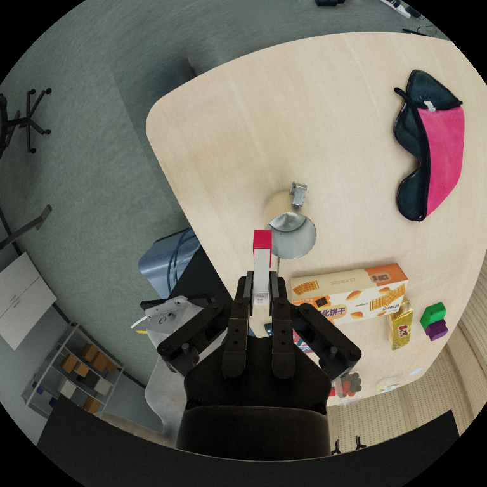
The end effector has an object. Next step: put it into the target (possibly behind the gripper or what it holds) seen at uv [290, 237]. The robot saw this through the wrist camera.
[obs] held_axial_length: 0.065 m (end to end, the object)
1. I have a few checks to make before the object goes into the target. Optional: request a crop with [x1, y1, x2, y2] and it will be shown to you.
[170, 170, 340, 340]
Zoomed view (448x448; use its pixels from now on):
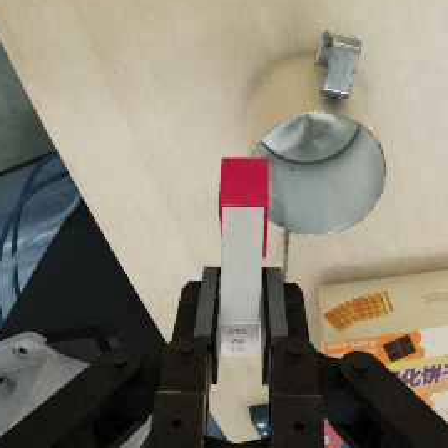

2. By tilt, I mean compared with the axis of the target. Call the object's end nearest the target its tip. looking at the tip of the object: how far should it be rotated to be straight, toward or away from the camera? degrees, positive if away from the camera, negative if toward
+24°

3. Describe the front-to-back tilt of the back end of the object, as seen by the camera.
Leaning away from the camera

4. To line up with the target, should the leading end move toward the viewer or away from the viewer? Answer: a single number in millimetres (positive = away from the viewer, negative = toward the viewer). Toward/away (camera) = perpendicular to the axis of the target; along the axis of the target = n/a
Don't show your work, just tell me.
8

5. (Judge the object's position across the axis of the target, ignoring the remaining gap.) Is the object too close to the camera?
Yes.

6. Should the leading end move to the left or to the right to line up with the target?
right

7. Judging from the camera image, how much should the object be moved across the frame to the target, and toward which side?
31 mm toward the right

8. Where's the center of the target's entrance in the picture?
(317, 177)

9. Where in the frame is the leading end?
(245, 187)

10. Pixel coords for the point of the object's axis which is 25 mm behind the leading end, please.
(243, 241)

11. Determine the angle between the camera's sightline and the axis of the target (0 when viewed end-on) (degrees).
28

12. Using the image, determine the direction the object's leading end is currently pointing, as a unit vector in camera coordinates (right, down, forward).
[0.08, -0.81, 0.58]

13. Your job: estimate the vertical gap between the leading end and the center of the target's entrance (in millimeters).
21

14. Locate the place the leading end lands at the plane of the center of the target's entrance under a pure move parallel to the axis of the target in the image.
(247, 164)

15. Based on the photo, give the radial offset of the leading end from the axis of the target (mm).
32
